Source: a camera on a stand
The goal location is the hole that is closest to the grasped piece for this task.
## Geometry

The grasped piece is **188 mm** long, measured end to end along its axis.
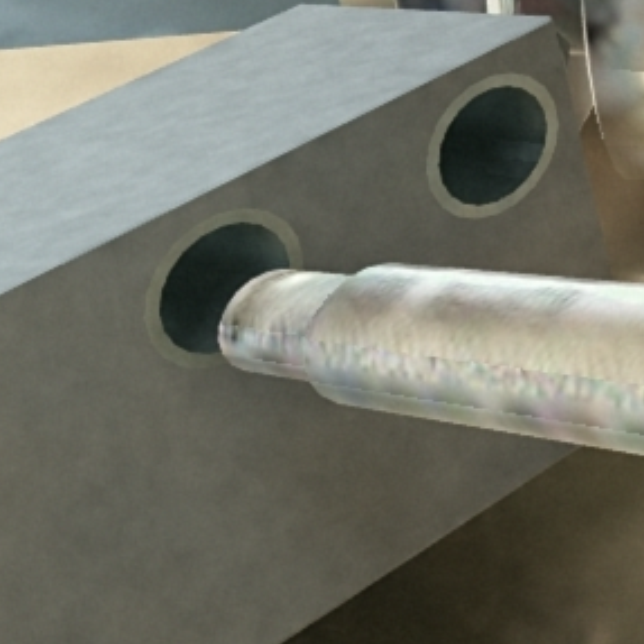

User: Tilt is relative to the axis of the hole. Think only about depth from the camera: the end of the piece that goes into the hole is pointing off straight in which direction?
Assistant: Away from the camera
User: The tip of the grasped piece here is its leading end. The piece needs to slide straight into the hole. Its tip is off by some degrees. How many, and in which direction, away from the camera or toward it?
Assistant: 2 degrees, away from the camera.
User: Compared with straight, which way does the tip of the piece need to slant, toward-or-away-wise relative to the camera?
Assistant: Toward the camera
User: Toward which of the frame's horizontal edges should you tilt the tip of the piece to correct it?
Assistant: Toward the top edge
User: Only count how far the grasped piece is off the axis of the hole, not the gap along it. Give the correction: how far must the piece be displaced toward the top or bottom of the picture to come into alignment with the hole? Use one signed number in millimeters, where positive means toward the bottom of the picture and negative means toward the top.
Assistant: -2 mm
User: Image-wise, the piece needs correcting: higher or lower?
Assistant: Higher
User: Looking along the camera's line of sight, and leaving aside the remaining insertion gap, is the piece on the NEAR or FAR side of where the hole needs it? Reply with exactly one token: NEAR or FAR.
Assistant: NEAR
